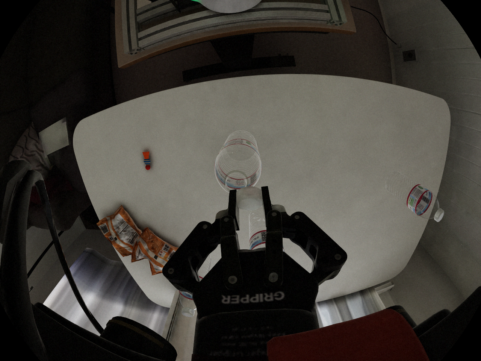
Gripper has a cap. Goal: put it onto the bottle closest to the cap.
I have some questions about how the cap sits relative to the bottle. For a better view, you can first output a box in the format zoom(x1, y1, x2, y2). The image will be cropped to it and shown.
zoom(200, 140, 300, 240)
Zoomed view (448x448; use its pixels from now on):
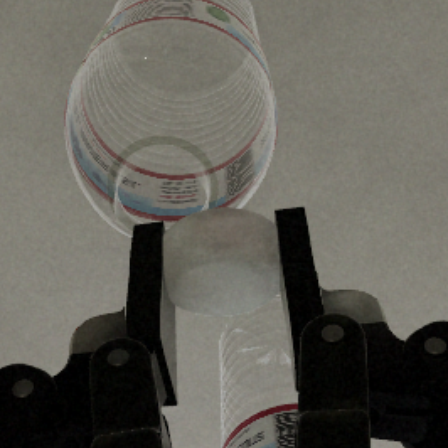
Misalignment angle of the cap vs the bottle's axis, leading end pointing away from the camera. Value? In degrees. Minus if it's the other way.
-26.2
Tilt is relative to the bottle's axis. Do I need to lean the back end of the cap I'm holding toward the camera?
Yes.
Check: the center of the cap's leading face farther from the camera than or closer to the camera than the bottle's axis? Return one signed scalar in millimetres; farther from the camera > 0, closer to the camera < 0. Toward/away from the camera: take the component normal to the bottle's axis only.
6
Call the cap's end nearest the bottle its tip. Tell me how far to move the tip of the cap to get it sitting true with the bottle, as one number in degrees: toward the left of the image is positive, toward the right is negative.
-3.2°
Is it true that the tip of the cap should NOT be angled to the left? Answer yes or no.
yes
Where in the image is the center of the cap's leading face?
(220, 245)
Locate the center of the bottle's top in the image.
(160, 206)
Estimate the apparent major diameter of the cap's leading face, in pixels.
123
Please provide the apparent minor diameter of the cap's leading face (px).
73
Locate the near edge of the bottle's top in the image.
(160, 162)
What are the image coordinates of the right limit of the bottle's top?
(208, 207)
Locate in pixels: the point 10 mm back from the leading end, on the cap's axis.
(223, 281)
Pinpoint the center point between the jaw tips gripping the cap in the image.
(221, 246)
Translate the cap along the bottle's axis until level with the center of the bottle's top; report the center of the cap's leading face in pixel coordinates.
(219, 229)
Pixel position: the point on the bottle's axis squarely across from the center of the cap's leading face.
(159, 221)
